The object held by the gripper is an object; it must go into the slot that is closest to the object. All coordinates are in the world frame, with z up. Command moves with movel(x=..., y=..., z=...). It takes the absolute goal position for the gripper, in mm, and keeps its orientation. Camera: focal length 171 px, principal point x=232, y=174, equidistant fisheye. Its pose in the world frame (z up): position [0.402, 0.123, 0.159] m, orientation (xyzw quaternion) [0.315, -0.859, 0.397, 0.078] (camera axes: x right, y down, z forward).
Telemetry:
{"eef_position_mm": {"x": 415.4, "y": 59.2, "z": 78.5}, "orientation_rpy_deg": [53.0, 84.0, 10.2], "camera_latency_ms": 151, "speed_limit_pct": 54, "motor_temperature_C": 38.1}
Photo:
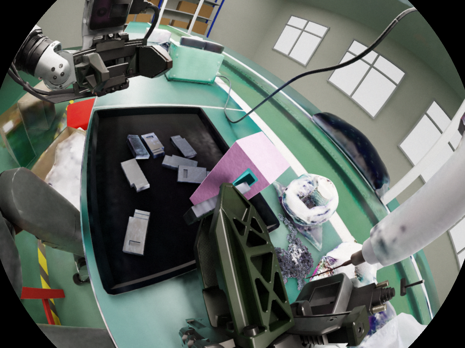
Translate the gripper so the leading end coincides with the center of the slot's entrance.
movel(x=417.8, y=53.8, z=80.9)
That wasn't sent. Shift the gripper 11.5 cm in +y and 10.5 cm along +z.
movel(x=415.4, y=174.2, z=183.5)
